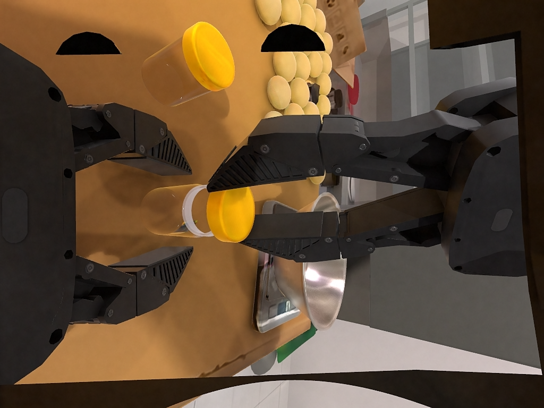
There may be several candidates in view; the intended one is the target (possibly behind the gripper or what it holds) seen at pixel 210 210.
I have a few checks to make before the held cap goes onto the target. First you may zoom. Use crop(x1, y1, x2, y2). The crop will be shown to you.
crop(170, 160, 270, 260)
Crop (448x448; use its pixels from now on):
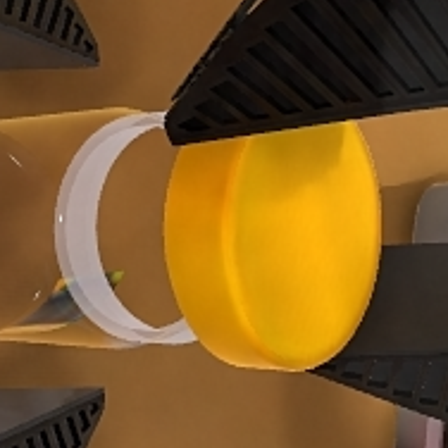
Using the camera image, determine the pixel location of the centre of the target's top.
(182, 227)
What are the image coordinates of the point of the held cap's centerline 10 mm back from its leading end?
(305, 227)
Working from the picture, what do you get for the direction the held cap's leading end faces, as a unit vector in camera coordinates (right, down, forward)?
[-0.90, 0.01, 0.43]
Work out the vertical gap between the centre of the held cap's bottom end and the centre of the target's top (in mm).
14.0 mm
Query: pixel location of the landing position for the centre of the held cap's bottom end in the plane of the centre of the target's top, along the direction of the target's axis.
(192, 227)
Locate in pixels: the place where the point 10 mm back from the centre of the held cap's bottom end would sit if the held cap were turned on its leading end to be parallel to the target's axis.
(301, 226)
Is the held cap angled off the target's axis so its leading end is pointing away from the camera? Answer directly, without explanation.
no
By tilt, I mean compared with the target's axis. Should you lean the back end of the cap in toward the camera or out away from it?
toward
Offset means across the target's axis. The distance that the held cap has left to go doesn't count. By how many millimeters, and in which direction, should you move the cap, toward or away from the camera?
2.3 mm toward the camera
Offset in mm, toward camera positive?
-2.3 mm
